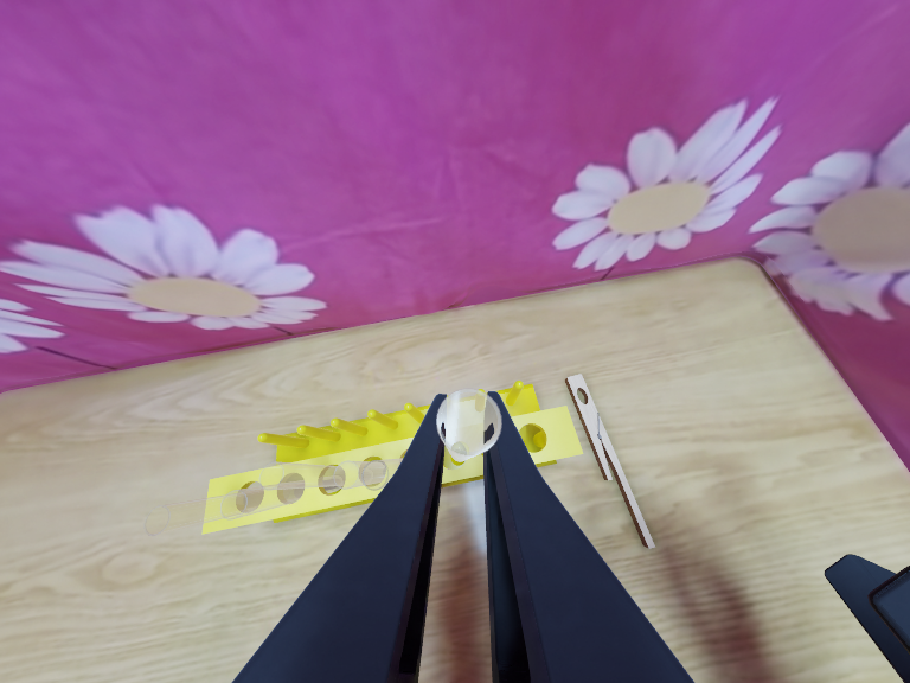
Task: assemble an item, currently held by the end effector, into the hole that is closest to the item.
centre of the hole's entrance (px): (452, 454)
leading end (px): (459, 451)
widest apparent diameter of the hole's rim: 30 px
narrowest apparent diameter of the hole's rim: 28 px
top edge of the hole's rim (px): (452, 439)
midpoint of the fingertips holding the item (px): (466, 403)
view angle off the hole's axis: 5°
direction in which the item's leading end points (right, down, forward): [0.00, 0.39, 0.92]
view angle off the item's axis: 2°
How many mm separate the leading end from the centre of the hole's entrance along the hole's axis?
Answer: Hard to tell from nearly end-on: roughly 14 to 39 mm. A look from the side would help.
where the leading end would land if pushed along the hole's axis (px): (461, 453)
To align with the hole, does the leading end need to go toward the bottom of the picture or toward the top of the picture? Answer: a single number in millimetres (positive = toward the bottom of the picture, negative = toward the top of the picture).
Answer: +0.8
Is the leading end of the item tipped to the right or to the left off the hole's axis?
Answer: left
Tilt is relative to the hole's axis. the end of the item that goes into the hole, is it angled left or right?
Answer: left
